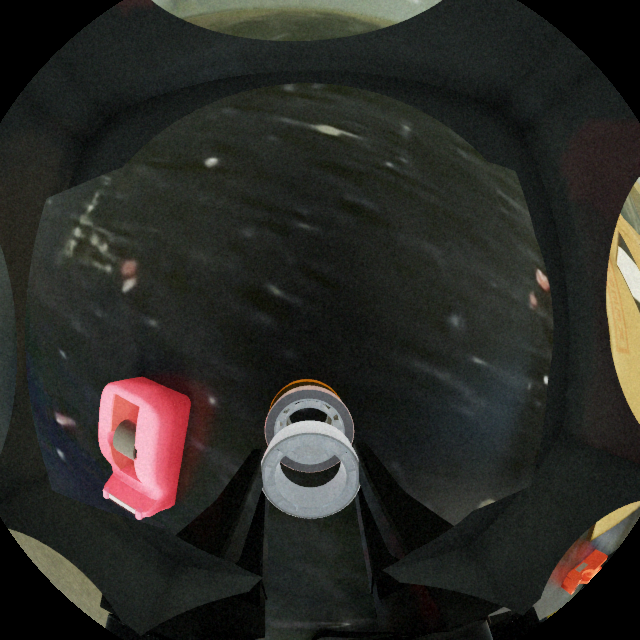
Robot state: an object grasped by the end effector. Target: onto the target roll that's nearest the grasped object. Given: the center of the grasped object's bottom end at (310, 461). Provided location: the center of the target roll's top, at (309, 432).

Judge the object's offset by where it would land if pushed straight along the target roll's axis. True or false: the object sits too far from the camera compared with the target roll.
True

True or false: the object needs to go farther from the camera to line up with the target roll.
False
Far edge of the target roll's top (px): (309, 473)
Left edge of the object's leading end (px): (266, 460)
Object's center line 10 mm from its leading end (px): (310, 471)
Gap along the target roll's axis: 20.4 mm
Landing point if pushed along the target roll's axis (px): (310, 446)
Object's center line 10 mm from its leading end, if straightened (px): (310, 471)
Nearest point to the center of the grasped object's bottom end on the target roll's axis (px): (309, 445)
